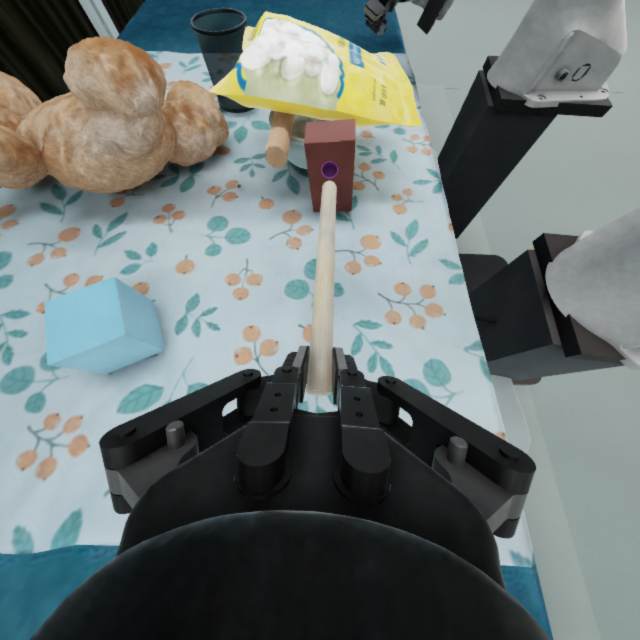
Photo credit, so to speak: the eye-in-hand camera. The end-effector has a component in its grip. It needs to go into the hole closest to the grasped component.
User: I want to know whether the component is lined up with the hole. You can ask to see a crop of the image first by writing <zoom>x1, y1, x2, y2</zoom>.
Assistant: <zoom>290, 140, 390, 240</zoom>
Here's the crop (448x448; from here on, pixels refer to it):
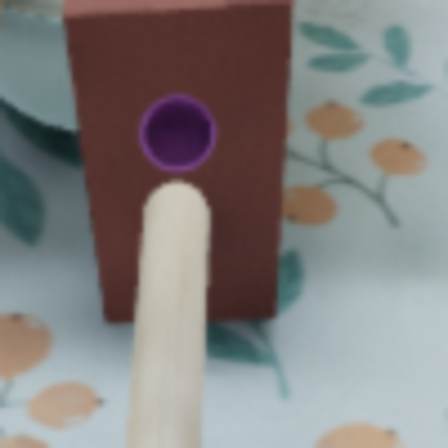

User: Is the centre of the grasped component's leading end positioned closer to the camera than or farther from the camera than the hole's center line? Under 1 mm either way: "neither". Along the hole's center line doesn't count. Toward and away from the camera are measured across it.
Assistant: closer

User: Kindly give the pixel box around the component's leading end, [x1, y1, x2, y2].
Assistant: [144, 180, 208, 246]

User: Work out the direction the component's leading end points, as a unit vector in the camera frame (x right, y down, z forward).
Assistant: [0.05, -0.87, 0.49]

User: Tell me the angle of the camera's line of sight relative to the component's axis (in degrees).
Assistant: 30.0 deg

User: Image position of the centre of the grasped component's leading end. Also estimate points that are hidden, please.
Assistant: (176, 214)

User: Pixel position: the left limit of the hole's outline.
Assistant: (144, 133)

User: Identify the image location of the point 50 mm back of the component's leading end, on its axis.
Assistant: (170, 336)

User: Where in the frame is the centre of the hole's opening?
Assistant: (178, 134)

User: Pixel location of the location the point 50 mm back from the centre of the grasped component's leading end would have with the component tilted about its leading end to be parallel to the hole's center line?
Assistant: (168, 360)

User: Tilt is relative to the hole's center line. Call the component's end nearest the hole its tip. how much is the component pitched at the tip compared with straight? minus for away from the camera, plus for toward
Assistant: -7.6°

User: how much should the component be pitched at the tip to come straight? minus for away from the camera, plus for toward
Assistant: +7.6°

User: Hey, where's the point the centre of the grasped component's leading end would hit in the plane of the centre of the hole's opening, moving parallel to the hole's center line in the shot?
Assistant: (181, 118)

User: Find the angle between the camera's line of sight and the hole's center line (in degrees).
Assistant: 34.3 deg
